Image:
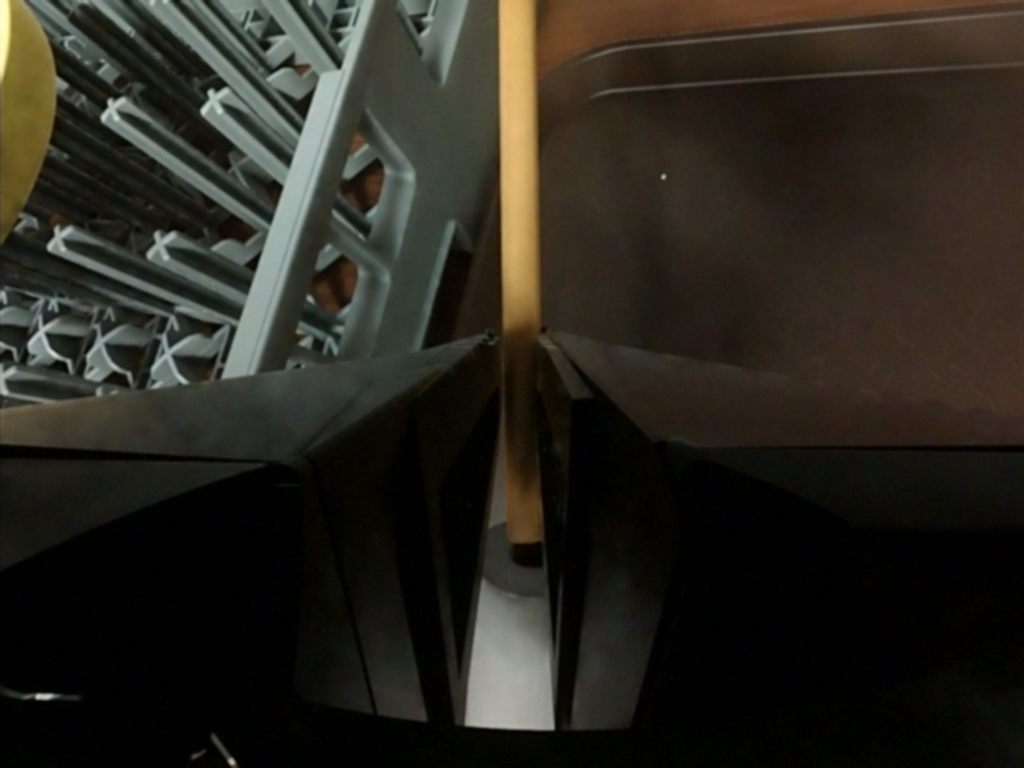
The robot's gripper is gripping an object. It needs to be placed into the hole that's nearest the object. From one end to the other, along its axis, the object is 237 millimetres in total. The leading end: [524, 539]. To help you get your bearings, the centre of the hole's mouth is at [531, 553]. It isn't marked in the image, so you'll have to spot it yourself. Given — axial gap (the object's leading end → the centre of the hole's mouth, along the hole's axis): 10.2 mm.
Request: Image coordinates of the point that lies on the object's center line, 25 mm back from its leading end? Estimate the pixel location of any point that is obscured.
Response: [523, 415]
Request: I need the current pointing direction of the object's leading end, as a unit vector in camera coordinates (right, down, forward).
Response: [0.01, 1.00, -0.03]
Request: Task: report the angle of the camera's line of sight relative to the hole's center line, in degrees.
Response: 52
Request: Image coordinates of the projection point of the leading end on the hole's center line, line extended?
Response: [534, 514]
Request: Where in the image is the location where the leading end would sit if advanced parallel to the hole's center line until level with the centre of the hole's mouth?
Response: [522, 580]
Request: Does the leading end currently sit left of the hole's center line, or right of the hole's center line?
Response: Left
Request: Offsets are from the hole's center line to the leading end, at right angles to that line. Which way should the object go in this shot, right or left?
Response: It should go right.
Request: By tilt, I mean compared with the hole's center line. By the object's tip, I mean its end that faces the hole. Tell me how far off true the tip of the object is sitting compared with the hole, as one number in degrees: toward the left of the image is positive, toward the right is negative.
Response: -4°
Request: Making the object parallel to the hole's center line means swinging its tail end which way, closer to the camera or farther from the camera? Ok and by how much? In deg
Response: 19° closer
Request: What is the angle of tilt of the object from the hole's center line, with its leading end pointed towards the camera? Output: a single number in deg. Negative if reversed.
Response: 19
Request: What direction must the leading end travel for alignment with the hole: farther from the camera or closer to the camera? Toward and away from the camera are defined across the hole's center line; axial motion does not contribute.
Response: Farther
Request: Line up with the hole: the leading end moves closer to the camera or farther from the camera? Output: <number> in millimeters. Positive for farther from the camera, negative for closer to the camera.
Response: 9
